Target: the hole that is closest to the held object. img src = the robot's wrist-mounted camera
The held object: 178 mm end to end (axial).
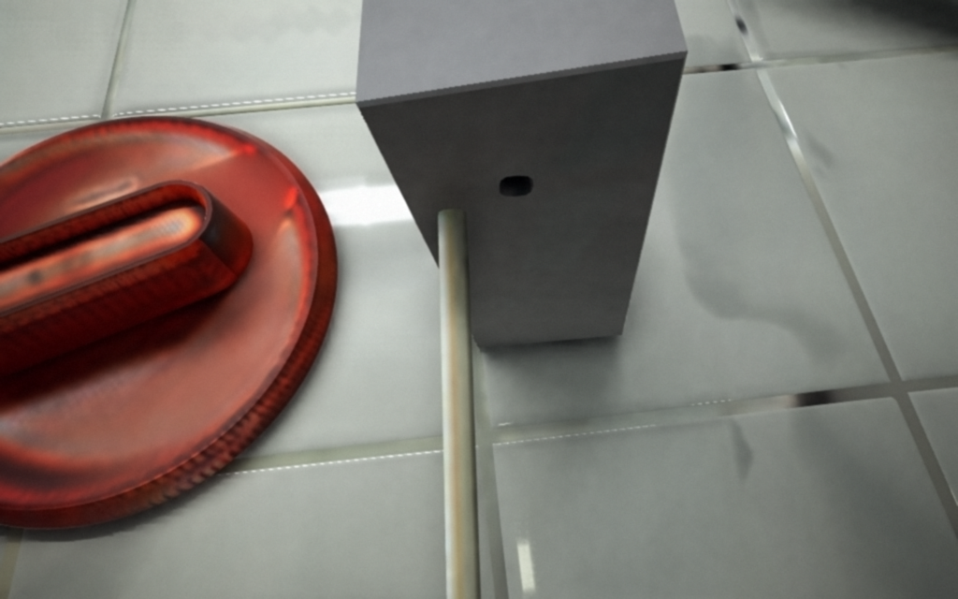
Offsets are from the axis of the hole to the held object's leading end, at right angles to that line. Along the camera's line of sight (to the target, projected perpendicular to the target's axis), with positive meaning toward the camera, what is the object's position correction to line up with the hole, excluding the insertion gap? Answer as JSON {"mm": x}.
{"mm": 3}

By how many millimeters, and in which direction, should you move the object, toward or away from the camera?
3 mm toward the camera

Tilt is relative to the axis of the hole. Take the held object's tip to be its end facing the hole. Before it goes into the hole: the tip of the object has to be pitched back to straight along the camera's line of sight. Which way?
Away from the lens

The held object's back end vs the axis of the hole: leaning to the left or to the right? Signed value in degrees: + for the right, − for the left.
0

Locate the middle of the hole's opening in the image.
(516, 186)

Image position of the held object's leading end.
(452, 216)

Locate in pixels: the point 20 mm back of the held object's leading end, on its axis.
(456, 346)

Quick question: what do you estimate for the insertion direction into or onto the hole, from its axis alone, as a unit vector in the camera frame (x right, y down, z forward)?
[-0.04, -0.91, 0.41]

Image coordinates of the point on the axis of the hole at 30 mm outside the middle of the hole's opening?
(532, 387)

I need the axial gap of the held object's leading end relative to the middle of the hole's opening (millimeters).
3 mm

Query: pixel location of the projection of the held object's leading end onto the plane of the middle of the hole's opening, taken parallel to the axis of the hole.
(452, 201)

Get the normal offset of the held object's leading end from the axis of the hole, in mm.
10 mm
